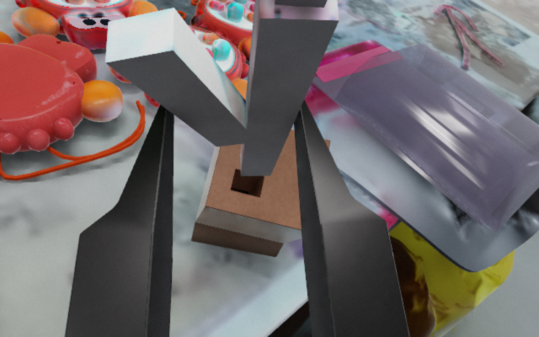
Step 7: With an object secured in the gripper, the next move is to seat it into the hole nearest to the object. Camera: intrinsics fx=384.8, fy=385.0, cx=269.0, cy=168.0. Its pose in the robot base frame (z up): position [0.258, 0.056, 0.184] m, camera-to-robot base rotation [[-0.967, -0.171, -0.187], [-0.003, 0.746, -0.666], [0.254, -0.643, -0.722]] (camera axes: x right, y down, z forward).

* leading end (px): (255, 165)
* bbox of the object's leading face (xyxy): [240, 155, 270, 176]
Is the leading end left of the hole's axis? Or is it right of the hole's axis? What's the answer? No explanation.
left
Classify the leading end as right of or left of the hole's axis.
left
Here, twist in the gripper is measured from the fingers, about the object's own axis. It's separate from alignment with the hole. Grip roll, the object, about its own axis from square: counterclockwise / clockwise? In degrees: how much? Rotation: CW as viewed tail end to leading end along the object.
clockwise, 0.8°
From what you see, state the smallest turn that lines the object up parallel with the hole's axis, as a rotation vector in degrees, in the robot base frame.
[2, -8, 4]
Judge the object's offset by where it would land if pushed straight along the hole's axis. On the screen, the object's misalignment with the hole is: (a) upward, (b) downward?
(b) downward
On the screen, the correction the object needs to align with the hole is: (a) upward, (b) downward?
(a) upward
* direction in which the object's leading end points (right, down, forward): [-0.12, 0.25, 0.96]
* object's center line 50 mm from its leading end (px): (272, 112)
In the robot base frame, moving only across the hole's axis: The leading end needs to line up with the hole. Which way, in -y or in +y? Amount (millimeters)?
-y, 2 mm
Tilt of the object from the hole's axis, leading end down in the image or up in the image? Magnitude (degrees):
up, 1.4°
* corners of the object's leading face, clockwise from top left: (240, 155), (269, 155), (270, 175), (240, 176)
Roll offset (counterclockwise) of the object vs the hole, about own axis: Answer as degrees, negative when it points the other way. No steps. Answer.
13.9
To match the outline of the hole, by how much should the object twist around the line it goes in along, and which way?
Clockwise, 13.9°.
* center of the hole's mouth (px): (247, 183)
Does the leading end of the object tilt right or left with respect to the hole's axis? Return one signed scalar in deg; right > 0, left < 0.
8.5
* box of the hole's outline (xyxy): [230, 168, 264, 197]
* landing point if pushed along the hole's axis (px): (238, 185)
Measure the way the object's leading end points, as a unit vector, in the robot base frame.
[-0.11, -0.45, -0.89]
